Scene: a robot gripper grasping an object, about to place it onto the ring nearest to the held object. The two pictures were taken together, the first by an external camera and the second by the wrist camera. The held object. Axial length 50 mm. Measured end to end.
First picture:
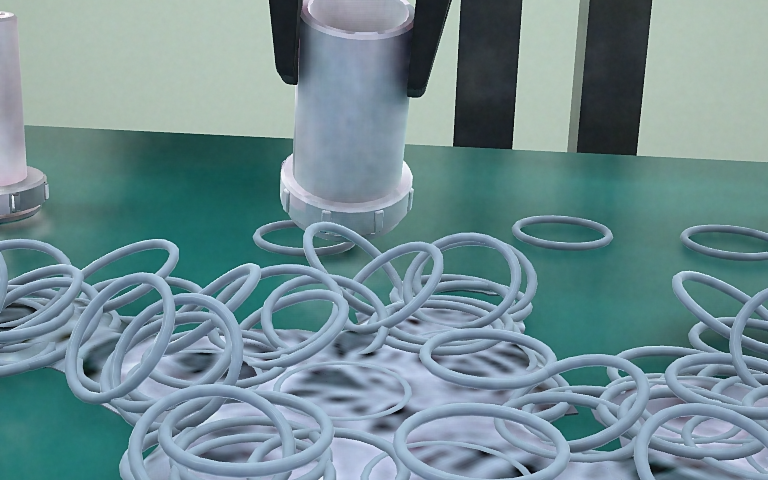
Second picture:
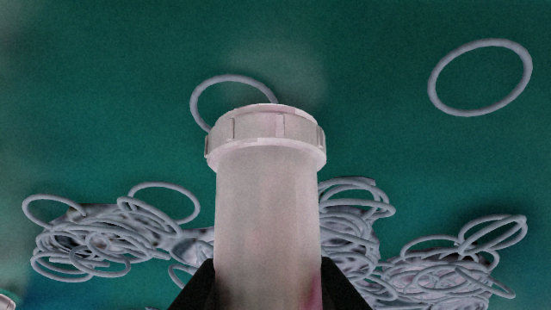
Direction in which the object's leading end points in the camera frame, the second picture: [-0.01, -0.92, 0.38]
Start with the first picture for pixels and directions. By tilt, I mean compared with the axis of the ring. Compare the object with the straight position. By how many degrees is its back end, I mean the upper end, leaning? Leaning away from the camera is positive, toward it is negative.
-19°
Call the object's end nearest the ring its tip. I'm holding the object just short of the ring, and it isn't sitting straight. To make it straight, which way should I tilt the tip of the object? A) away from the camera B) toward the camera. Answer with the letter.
B
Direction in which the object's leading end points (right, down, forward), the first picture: [-0.08, 0.80, 0.59]
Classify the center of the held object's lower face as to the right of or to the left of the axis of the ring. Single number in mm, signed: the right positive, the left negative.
9.0
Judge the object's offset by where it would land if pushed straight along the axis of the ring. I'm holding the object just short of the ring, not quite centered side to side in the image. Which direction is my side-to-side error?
Rightward.
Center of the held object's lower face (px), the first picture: [344, 210]
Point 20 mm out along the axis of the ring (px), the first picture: [306, 149]
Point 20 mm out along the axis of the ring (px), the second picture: [225, 169]
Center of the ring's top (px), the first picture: [305, 233]
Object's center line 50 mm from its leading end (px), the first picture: [358, 11]
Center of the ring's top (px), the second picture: [234, 112]
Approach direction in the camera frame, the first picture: [-0.03, 0.95, 0.30]
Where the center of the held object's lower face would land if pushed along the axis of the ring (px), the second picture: [267, 111]
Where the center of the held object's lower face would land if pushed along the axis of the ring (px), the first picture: [343, 234]
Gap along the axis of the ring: 5.9 mm
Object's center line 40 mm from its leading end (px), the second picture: [267, 287]
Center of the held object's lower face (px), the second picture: [266, 127]
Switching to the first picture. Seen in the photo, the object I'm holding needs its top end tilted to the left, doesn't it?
Yes
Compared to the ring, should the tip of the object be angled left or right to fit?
Right.
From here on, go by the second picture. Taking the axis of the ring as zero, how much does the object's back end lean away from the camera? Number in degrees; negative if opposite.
18
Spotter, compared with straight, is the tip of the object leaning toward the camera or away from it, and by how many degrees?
Toward the camera, 18°
